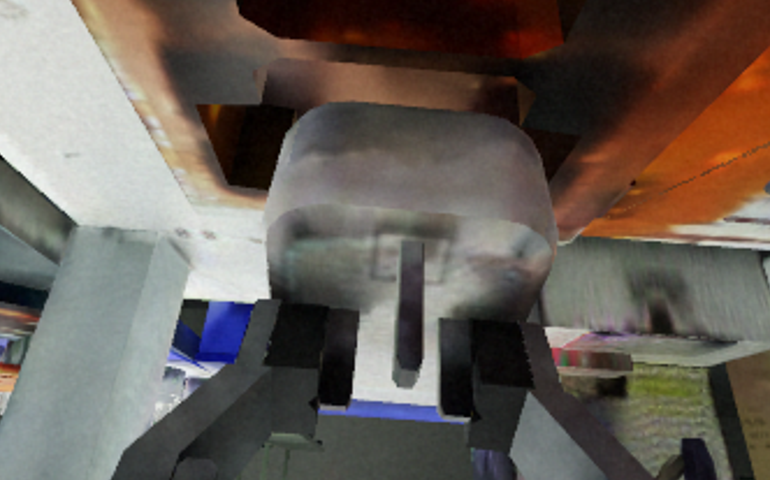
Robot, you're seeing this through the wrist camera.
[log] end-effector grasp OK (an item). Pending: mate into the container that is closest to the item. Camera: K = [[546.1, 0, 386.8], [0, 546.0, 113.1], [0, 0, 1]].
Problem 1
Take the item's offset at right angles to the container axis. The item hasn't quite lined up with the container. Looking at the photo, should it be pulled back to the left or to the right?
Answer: It should be pulled back to the left.

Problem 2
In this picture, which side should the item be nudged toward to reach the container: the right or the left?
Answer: It should be nudged toward the left.

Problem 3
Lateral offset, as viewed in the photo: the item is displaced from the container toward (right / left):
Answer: Right

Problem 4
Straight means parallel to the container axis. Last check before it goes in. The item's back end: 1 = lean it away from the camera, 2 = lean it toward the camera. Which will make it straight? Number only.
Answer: 1
